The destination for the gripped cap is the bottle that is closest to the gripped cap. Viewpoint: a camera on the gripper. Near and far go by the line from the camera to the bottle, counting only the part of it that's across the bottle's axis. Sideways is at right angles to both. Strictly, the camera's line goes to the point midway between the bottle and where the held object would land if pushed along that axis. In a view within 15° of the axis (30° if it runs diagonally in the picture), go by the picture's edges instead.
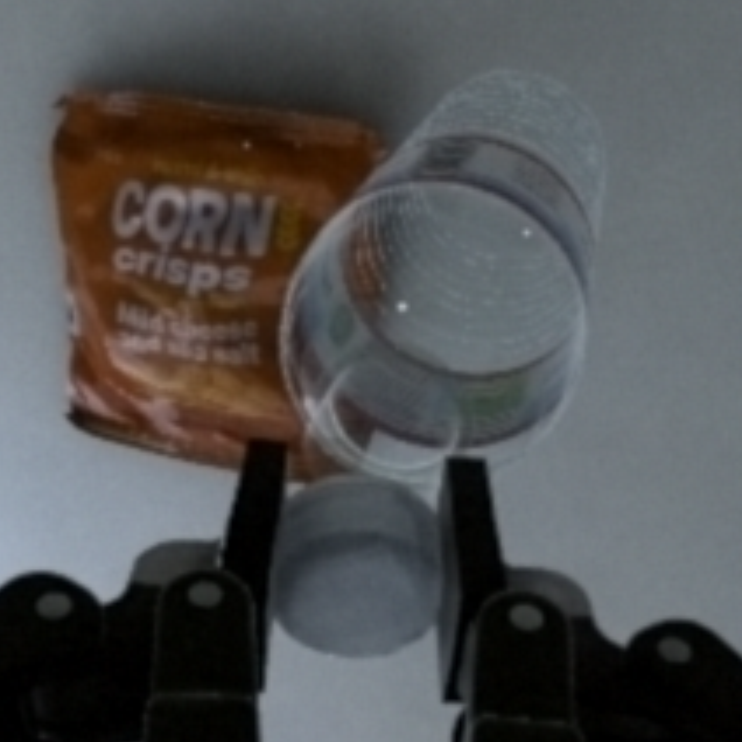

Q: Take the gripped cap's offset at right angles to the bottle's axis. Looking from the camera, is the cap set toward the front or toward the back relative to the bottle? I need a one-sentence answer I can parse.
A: It is set toward the back.

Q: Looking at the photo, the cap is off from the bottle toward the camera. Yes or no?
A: No

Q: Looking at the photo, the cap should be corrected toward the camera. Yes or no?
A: Yes

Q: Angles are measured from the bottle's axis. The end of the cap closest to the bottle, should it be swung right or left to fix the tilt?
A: It should be swung right.

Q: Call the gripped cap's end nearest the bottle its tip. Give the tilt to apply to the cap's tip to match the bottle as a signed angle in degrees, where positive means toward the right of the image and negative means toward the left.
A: +15°
